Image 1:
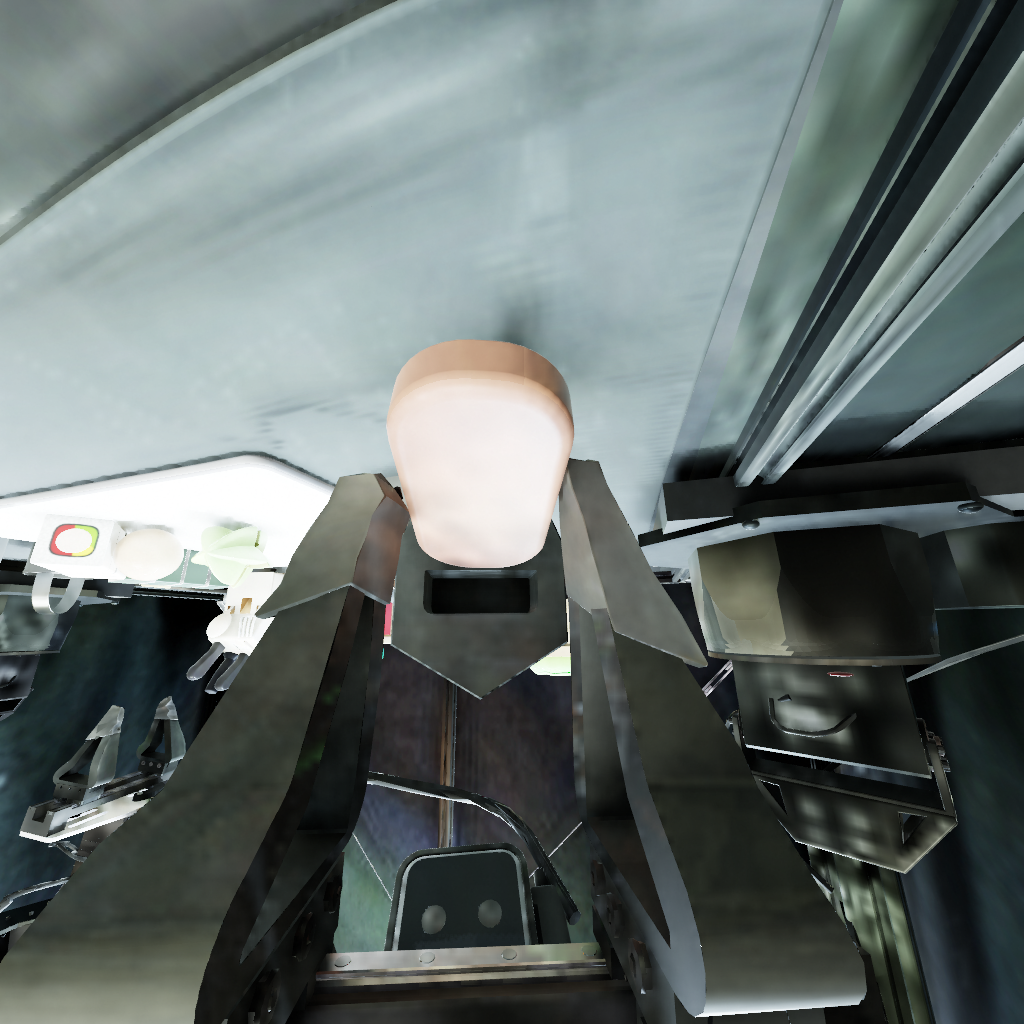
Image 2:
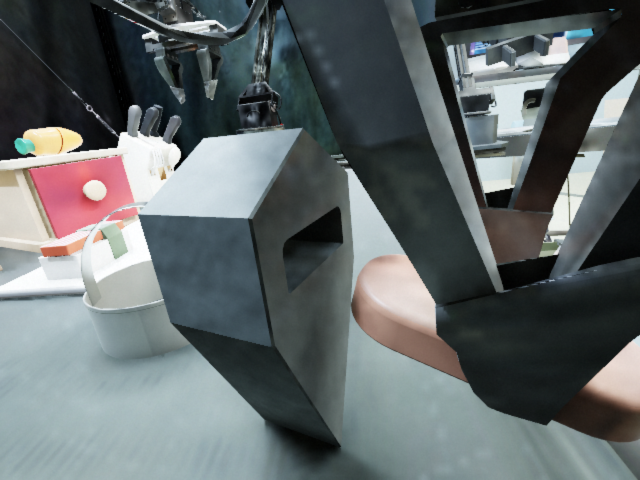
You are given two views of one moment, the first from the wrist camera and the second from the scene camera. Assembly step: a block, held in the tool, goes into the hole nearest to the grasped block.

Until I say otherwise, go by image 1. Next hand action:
Tilt the block's tail end 16° toward the bottom of the picture, pivoting on its leading end. Shift the block 9.9 mm toward the bottom of the picture. Then guide it straight in.
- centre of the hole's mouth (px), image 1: x=481, y=591
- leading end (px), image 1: x=481, y=553
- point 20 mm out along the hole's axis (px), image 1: x=481, y=584
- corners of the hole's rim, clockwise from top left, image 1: x=424, y=570, x=537, y=569, x=538, y=612, x=422, y=613
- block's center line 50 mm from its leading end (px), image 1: x=482, y=436
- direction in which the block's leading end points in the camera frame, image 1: [-0.07, 0.54, 0.84]
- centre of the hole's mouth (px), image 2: x=317, y=243
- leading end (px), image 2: x=359, y=278
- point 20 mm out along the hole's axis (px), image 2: x=386, y=248
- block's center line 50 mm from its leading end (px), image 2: x=561, y=354
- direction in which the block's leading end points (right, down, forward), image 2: [-0.89, -0.31, 0.33]
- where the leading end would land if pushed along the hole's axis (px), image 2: x=321, y=274
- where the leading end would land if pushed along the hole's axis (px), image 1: x=481, y=560
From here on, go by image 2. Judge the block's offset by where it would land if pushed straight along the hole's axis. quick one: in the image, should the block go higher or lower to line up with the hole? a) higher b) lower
a
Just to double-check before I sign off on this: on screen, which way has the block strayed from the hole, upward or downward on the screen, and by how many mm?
Downward, 9.0 mm
